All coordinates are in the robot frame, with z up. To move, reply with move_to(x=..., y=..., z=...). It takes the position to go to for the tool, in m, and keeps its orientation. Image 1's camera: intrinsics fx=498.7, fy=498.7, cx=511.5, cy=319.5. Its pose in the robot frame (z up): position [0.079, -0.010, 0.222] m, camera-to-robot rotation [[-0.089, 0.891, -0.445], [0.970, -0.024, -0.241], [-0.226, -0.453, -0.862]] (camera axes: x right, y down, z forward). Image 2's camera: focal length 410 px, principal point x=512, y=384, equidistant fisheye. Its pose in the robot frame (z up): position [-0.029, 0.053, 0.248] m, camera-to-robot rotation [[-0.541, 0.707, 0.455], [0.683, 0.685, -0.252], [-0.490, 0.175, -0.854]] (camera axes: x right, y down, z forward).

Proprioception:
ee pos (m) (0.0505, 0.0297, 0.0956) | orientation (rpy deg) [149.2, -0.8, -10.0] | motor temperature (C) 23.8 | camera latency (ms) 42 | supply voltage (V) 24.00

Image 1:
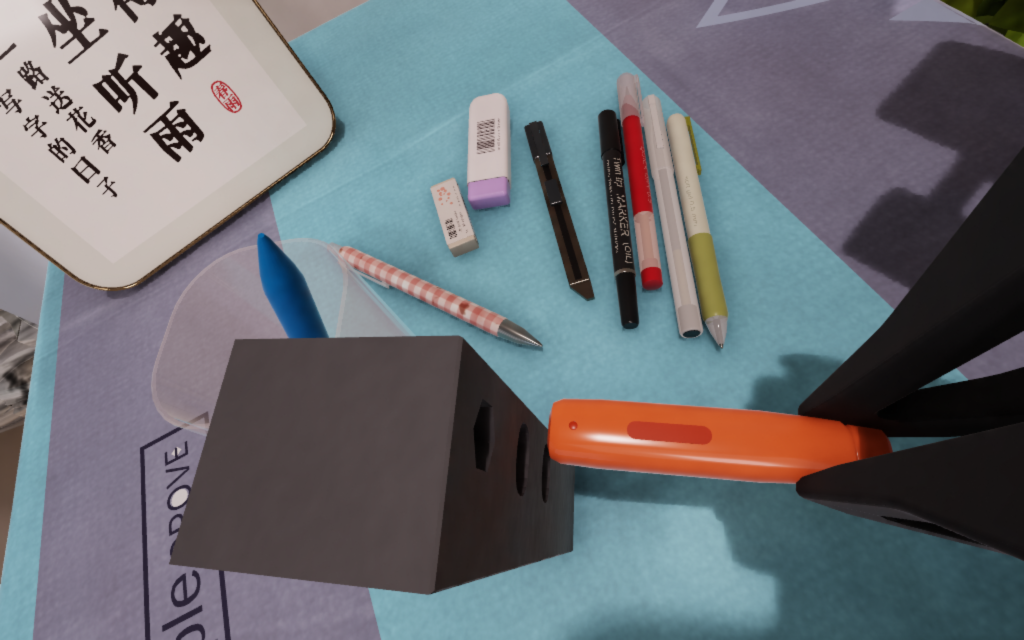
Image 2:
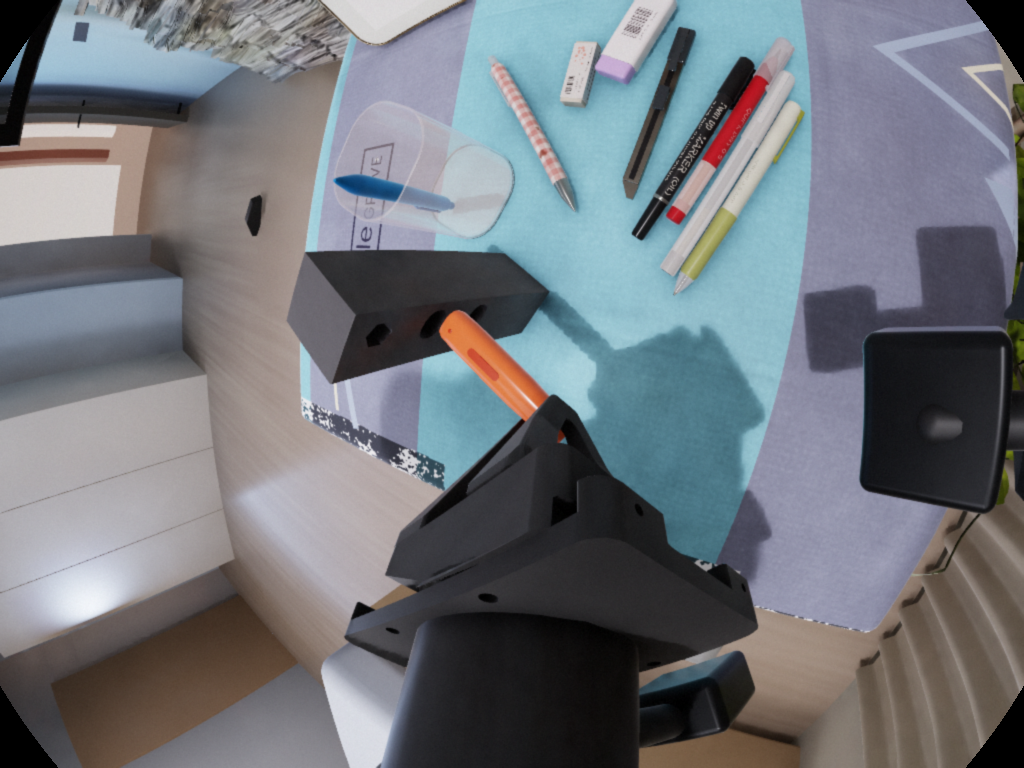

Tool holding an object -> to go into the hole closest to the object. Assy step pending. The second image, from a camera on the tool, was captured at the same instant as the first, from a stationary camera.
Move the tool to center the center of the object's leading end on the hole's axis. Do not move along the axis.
move_to(x=0.0577, y=0.0297, z=0.0957)
